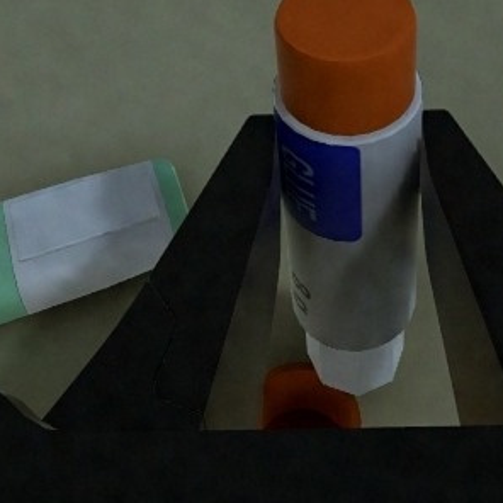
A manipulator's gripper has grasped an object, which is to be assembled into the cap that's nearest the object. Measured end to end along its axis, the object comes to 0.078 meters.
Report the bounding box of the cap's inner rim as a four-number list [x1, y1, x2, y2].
[246, 369, 352, 479]

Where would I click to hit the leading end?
(355, 349)

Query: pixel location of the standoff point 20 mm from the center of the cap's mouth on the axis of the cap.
(296, 371)

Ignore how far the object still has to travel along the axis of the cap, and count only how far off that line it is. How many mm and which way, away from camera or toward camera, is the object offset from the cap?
10 mm away from the camera.

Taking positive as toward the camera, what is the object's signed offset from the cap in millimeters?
-10 mm

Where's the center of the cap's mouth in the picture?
(299, 422)

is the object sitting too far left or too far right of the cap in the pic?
too far right

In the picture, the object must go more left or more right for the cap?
More left

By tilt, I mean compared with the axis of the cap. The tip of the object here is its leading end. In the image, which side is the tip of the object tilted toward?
Right

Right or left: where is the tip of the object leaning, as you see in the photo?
right

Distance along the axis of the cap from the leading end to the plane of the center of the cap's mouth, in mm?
6 mm

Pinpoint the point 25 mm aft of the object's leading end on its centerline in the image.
(352, 264)

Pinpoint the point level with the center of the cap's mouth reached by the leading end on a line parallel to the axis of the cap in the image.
(354, 364)

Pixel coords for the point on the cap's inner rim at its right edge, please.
(352, 422)

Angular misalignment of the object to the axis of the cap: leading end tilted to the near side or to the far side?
Near side

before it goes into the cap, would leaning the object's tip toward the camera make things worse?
yes
